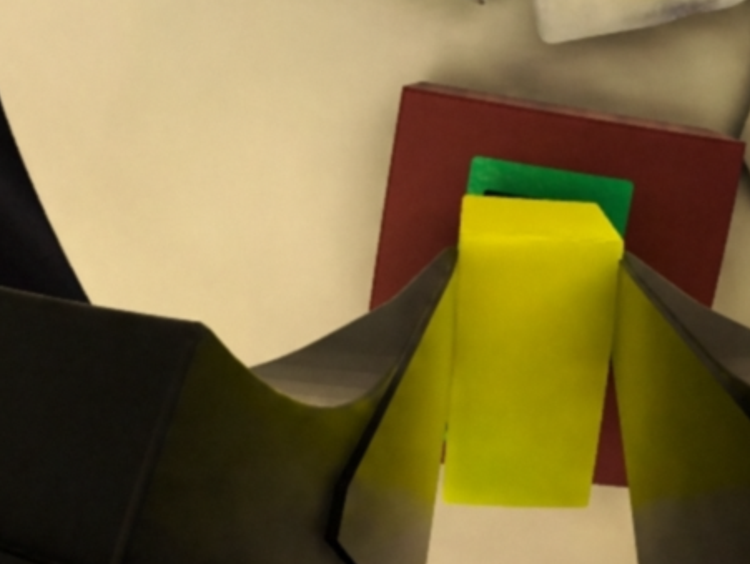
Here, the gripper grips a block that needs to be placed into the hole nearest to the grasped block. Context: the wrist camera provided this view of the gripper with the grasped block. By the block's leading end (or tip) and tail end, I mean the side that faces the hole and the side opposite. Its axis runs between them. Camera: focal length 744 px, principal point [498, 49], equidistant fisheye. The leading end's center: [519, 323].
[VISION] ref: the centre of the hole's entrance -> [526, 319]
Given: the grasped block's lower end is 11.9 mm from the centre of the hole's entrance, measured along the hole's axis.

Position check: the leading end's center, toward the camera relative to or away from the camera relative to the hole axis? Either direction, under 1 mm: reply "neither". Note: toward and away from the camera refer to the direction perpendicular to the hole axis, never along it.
Toward
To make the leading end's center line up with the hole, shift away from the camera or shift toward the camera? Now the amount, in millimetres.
Away, 3 mm
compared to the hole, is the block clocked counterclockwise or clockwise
counterclockwise
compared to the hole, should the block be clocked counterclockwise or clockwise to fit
clockwise
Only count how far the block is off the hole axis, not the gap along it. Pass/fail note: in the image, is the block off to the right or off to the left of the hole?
Off to the left
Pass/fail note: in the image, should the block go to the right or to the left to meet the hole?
To the right
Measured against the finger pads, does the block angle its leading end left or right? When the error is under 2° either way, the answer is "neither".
Left
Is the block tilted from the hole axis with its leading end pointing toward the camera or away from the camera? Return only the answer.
Toward
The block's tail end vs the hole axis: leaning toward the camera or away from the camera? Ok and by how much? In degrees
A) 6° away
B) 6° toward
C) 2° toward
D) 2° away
D
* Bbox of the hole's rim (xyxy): [444, 188, 613, 433]
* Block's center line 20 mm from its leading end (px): [525, 361]
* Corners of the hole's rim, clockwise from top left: [483, 188], [613, 209], [565, 433], [444, 415]
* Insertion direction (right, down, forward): [0.02, 0.01, 1.00]
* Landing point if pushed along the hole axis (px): [519, 306]
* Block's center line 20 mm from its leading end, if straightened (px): [520, 358]
